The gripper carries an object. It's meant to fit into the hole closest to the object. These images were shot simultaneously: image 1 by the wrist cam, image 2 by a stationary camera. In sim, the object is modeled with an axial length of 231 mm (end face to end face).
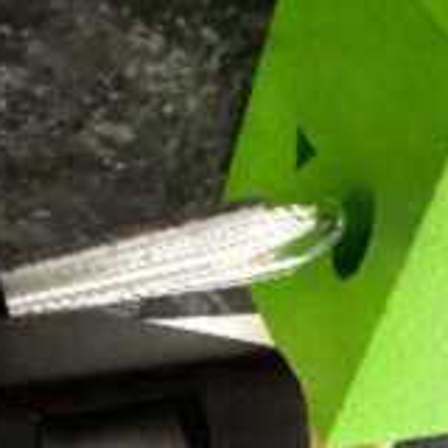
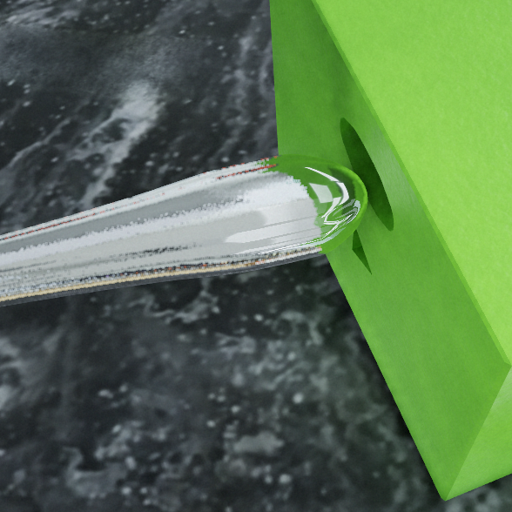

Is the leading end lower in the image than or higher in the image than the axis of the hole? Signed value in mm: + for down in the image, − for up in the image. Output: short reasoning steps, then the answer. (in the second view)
Leading end at (364, 189), hole at (366, 173)
Gap along the axis ≈ 0.5 mm
Pushed straight in, it lands at (366, 189)
Its miss has a component of 14.8 px down in the image
Scale that way ≈ 5.41 px/mm
Offset = 14.8 / 5.41 = 2.7 mm
So: 2.7
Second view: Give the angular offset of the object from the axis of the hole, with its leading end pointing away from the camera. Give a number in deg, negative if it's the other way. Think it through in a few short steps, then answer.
If it were straight, the object would be seen about 76° from end-on
It's seen about 67° from end-on
Its back end leans 76 - 67 = 9° towards the camera, so its leading end points away from the camera
So: 9
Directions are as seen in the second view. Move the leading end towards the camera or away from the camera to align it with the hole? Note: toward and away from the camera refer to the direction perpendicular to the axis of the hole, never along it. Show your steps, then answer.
The second view: leading end at (364, 189), hole at (366, 173)
The first view: leading end at (341, 221), hole at (352, 232)
Let g be the gap along the axis, d the offset away from the second view's camera, and s the offset downward in the second view
s ≈ 2.7 mm
In the second view it looks 1.3 mm out along the axis: 0.97 g + 0.25 d = 1.3
In the first view it looks -2.3 mm across the axis (down is positive): -0.95 d + 0.33 s = -2.3
Solving: g = 0.5 mm, d = 3.4 mm
So: towards
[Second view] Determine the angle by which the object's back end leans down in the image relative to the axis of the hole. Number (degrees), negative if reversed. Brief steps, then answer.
Leading end at (364, 189)
50 mm back along its center line: (103, 253)
If it were straight, that would be at (109, 281)
The difference has a component of 28.1 px up in the image
At about 5.73 px/mm, that's 28.1 / 5.73 = 4.9 mm
Its back end leans asin(4.9 / 50) = 6° that way, so its leading end points down in the image
So: -6
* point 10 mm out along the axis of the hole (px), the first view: (310, 233)
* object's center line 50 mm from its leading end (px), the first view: (129, 260)
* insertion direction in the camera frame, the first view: [0.90, -0.02, 0.44]
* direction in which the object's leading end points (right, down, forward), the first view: [0.81, -0.13, 0.57]
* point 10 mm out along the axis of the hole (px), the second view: (315, 191)
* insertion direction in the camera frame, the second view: [0.93, -0.35, 0.15]
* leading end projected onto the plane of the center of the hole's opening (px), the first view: (343, 221)
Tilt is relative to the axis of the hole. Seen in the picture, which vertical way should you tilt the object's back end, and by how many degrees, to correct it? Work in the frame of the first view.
Up, 7°
